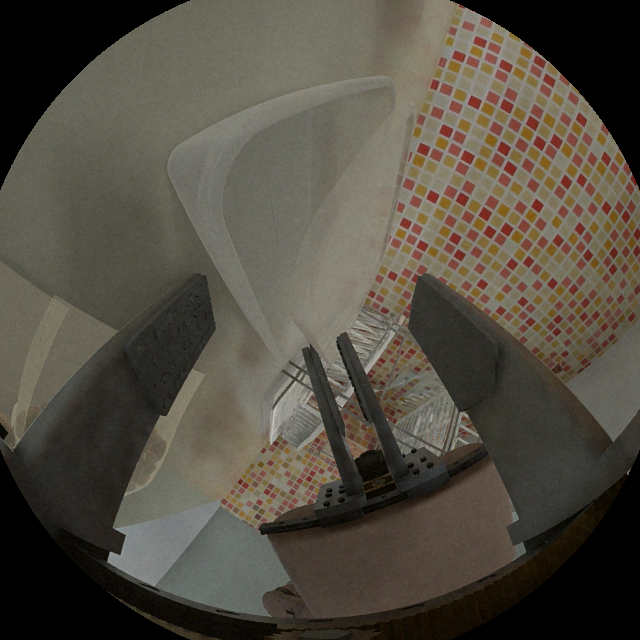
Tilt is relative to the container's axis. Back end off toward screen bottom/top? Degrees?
Toward screen top, 6.1°
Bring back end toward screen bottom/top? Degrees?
Toward screen bottom, 6.1°
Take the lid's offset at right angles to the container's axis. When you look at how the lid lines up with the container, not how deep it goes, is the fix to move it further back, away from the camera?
No
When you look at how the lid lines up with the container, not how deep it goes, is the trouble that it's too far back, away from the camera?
Yes
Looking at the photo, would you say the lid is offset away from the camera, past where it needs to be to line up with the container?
Yes
